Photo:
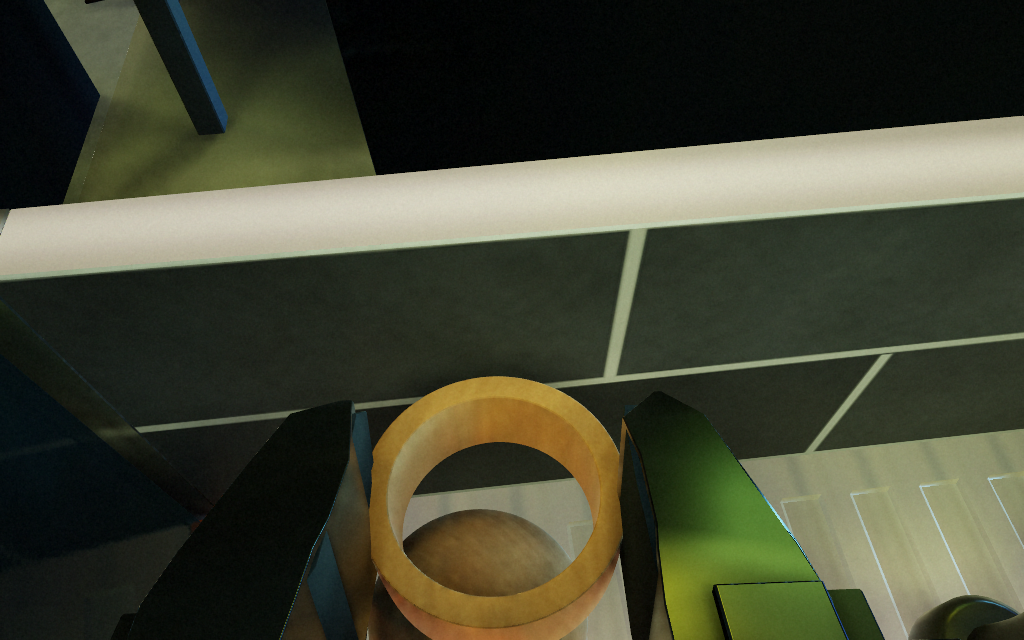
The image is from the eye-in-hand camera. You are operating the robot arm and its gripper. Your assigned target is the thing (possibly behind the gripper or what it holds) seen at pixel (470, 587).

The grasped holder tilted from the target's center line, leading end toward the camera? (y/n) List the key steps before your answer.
If it were straight, the grasped holder would be seen about 18° from end-on
It's seen about 22° from end-on
Its back end leans 22 - 18 = 4° away from the camera, so its leading end points toward the camera
=> yes

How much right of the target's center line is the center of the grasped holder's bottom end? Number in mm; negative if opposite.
6.3

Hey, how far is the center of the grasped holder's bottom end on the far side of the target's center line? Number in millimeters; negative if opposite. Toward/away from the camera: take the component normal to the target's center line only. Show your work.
Leading end at (497, 527), target at (470, 587)
Gap along the axis ≈ 7.8 mm
Pushed straight on, it lands at (499, 541)
Its miss has a component of 40.2 px away from the camera
Scale that way ≈ 5.79 px/mm
Offset = 40.2 / 5.79 = 6.9 mm
=> 6.9

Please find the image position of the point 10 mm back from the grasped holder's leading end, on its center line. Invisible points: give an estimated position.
(495, 502)

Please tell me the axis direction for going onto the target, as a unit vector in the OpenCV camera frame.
[0.02, 0.57, 0.82]

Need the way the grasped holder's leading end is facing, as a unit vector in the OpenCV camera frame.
[0.02, 0.62, 0.78]

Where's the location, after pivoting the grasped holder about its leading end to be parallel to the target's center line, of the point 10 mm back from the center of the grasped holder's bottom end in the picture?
(495, 506)

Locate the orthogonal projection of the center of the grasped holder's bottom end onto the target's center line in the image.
(466, 575)

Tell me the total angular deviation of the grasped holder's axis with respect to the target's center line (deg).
4
